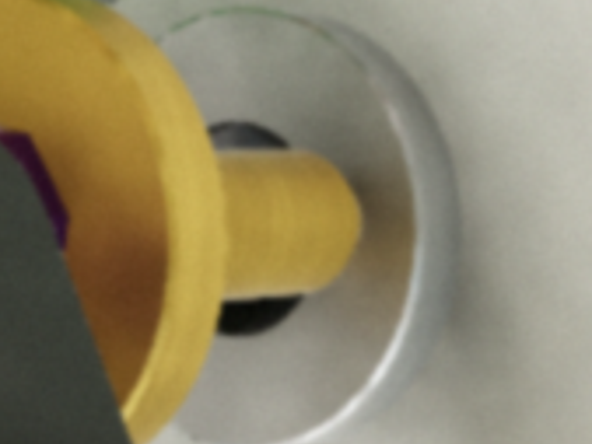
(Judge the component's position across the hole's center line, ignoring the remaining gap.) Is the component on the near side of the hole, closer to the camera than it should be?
Yes

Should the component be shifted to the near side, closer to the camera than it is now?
No
